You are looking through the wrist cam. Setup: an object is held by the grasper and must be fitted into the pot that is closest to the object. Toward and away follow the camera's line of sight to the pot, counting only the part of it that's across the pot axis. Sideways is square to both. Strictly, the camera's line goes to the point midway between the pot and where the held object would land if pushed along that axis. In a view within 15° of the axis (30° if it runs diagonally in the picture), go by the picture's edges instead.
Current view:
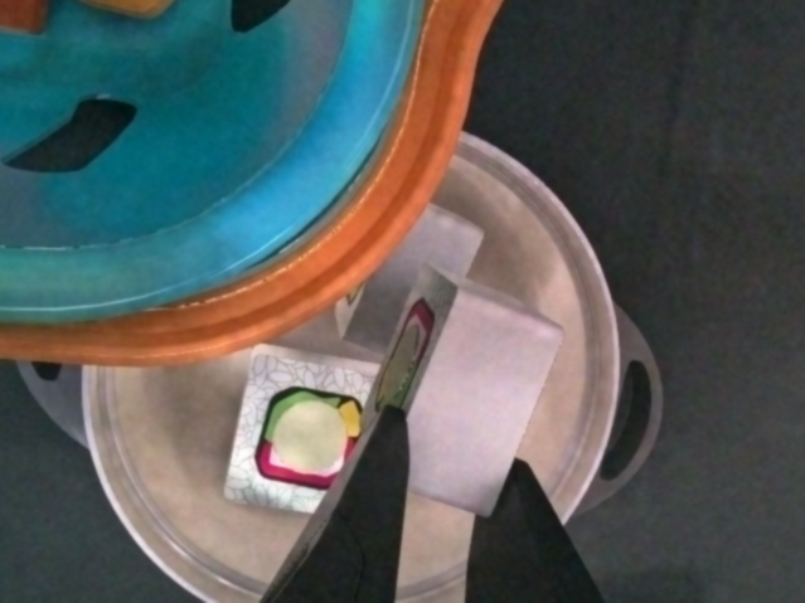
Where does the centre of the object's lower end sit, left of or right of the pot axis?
right
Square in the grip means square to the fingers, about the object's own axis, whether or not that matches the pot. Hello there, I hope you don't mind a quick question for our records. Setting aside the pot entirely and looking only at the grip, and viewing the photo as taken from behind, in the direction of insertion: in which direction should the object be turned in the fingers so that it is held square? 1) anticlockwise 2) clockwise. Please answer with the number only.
2
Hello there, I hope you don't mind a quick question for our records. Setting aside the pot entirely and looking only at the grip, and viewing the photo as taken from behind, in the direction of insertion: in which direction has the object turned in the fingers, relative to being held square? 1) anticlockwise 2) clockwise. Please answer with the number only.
1
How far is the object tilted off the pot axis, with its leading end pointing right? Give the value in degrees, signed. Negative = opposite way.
0.0
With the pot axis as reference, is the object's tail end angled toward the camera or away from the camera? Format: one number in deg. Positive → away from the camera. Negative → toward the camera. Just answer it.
-0.4
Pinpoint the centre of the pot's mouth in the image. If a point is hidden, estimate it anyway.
(368, 382)
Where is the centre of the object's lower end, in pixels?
(435, 358)
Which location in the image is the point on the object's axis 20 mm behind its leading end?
(455, 381)
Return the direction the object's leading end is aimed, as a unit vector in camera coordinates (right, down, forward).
[-0.21, -0.10, 0.97]
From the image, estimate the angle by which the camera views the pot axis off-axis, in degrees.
16.2
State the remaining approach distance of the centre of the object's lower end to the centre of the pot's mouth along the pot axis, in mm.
3.8 mm
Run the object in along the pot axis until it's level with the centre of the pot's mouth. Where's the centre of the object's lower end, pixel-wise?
(432, 354)
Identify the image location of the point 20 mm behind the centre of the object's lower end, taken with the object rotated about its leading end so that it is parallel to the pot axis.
(455, 382)
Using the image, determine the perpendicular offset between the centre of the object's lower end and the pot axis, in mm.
15.0
